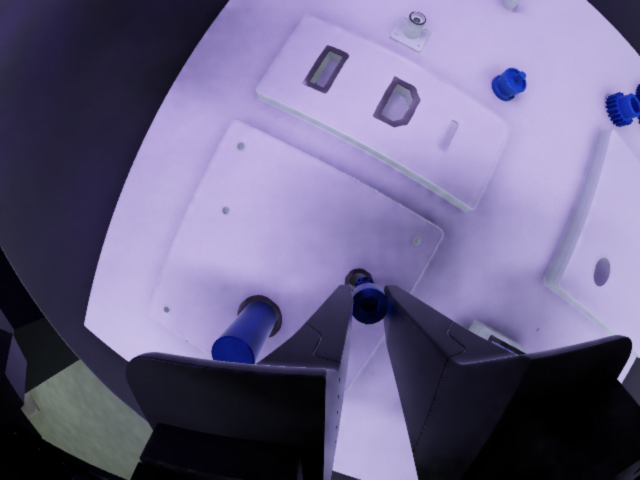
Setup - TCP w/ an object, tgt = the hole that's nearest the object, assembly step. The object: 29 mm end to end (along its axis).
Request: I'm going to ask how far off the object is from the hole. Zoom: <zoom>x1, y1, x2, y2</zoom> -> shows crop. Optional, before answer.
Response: <zoom>320, 240, 420, 340</zoom>
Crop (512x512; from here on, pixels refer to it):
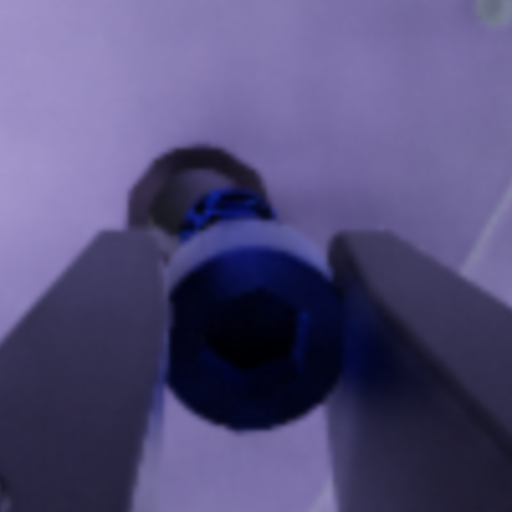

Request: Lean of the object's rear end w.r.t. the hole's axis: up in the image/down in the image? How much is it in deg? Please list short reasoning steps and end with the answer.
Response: Leading end at x=230, y=234
20 mm back along its center line: x=241, y=305
If it were straight, that would be at x=257, y=304
The difference has a component of 0.9 px down in the image
At about 13.65 px/mm, that's 0.9 / 13.65 = 0.1 mm
Its rear end leans asin(0.1 / 20) = 0° that way
Answer: 0°
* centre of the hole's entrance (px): x=199, y=218
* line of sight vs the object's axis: 15°
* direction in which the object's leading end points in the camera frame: [0.10, -0.10, 0.99]

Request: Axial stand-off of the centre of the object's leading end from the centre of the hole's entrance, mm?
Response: Unclear from nearly end-on: probably 0 to 12 mm. A side view would settle it.
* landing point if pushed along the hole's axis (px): x=221, y=211
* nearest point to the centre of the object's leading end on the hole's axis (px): x=206, y=241
